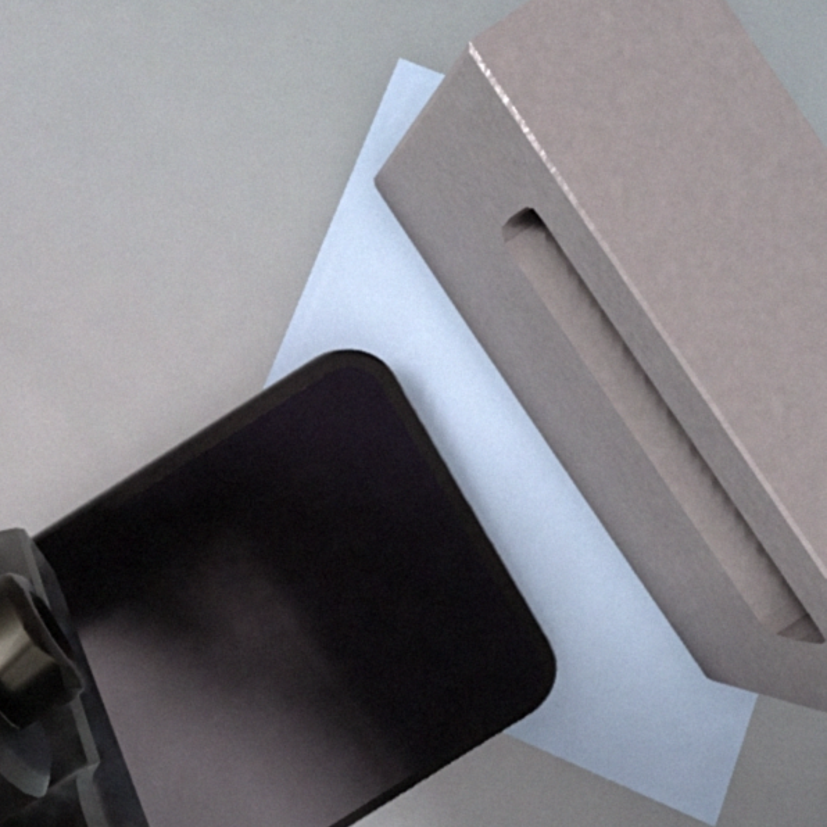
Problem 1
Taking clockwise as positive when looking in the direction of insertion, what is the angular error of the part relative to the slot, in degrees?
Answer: 6°

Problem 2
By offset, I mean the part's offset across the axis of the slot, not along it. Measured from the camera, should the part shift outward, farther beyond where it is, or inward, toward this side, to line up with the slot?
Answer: Inward

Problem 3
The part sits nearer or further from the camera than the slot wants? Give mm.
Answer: Further, 19.4 mm.

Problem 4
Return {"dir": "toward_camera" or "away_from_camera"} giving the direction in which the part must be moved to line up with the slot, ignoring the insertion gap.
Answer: {"dir": "toward_camera"}
